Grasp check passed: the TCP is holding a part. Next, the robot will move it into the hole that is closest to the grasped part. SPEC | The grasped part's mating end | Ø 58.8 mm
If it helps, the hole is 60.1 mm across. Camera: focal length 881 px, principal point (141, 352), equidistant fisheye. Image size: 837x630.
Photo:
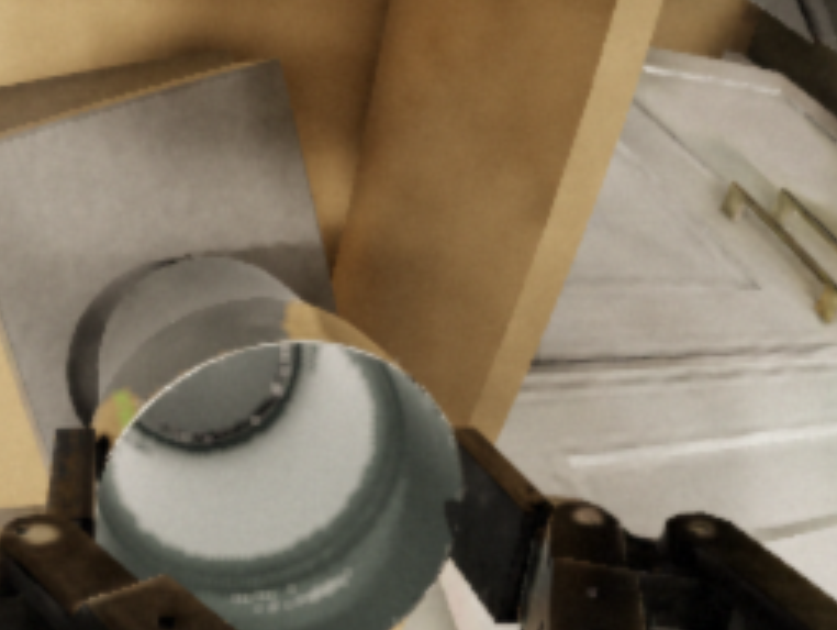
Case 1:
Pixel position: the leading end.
(203, 356)
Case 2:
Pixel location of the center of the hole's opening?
(171, 364)
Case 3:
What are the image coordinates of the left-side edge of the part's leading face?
(110, 357)
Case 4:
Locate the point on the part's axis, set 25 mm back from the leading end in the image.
(218, 386)
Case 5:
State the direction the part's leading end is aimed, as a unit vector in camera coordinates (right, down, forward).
[-0.08, -0.30, 0.95]
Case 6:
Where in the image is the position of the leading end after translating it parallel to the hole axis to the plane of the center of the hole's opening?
(195, 350)
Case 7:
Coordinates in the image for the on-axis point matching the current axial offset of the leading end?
(179, 370)
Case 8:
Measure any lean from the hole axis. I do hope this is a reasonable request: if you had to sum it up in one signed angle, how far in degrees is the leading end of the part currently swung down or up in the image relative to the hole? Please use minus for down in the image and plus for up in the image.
+2°
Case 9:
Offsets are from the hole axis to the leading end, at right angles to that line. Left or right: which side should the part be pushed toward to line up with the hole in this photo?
left
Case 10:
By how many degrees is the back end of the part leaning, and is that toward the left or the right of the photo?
13°, toward the left.
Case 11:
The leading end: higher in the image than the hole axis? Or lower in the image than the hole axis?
higher
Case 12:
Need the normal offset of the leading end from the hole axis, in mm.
8 mm
